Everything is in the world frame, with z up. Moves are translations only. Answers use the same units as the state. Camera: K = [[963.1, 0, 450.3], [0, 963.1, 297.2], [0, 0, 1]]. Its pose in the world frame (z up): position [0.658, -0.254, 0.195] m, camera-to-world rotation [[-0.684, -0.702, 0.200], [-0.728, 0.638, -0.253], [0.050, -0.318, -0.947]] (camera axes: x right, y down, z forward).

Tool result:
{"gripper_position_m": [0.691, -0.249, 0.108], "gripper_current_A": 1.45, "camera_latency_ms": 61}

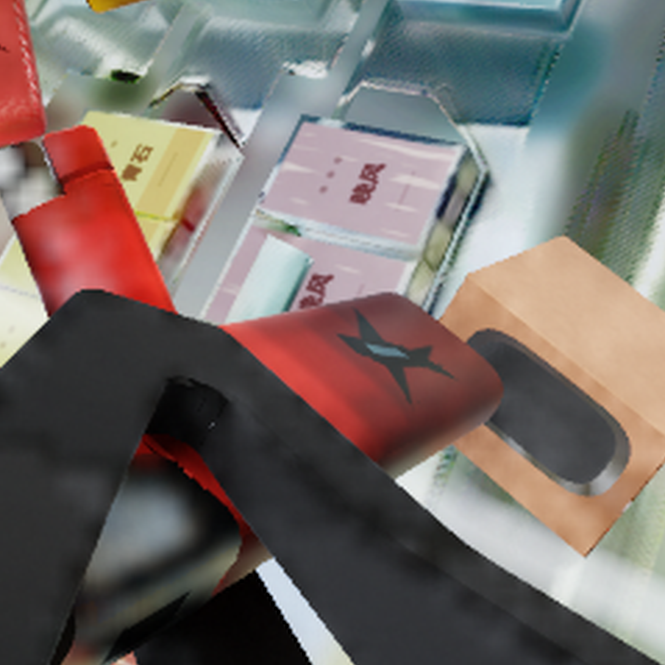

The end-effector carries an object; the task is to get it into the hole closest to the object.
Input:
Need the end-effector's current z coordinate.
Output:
0.108
